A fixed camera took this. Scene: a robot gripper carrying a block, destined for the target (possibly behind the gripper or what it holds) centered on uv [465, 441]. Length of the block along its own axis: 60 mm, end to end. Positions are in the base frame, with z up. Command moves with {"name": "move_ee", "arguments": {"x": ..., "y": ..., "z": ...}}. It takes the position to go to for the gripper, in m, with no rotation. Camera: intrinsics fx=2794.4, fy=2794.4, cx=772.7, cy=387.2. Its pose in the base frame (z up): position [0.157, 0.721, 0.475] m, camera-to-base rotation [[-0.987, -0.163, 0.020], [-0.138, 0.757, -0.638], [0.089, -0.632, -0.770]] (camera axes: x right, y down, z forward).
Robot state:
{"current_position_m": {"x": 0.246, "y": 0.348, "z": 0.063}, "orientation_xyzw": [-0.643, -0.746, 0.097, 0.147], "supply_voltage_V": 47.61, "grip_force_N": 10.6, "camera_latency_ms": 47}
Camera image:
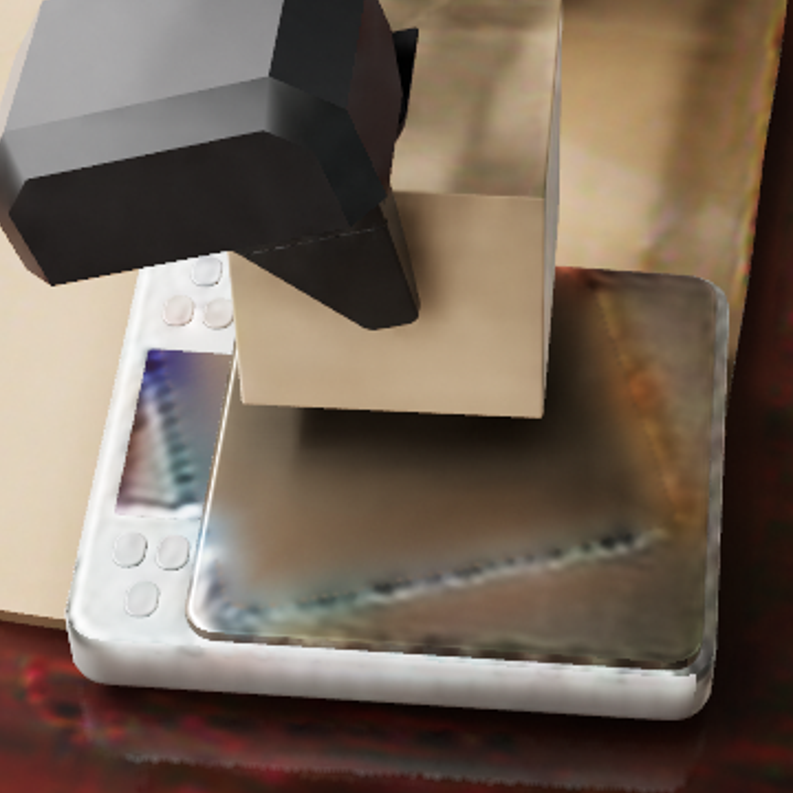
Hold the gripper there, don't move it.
{"name": "move_ee", "arguments": {"x": 0.246, "y": 0.348, "z": 0.063}}

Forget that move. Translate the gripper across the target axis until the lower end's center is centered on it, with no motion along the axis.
{"name": "move_ee", "arguments": {"x": 0.229, "y": 0.372, "z": 0.063}}
